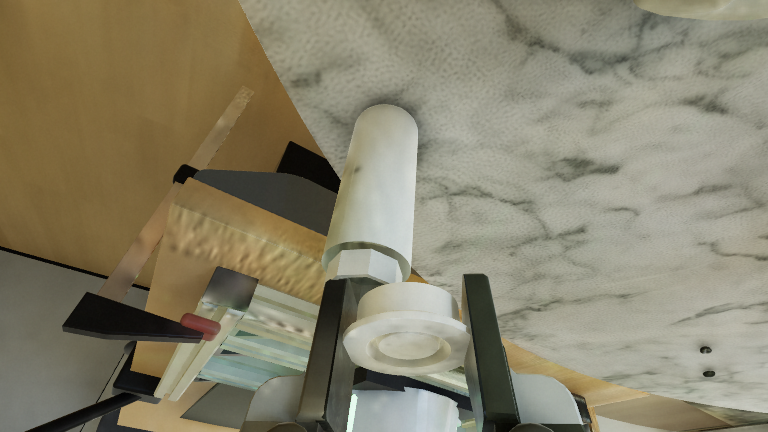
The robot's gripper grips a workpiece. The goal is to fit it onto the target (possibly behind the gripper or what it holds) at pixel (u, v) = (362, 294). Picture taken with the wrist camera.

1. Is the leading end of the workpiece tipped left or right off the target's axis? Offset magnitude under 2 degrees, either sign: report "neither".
Left

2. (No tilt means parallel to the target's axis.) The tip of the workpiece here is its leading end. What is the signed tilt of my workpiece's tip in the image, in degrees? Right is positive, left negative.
-3°

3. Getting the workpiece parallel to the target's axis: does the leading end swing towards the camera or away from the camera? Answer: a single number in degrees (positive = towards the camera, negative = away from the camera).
3

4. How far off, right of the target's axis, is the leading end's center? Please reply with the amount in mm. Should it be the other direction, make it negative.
14

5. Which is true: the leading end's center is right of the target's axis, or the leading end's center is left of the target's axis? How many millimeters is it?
14 mm right

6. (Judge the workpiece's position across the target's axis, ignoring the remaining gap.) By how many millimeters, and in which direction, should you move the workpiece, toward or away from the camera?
1 mm away from the camera

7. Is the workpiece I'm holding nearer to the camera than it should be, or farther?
It's nearer than it should be.

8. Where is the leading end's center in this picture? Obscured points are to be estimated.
(407, 309)

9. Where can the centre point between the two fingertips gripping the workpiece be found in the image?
(407, 293)

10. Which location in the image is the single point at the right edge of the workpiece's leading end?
(457, 311)

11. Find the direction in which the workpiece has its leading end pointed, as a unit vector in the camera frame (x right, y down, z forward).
[0.03, -0.72, 0.69]

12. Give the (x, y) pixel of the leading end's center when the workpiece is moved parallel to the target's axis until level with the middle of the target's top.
(408, 297)

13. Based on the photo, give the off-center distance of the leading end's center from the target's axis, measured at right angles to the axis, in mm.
14
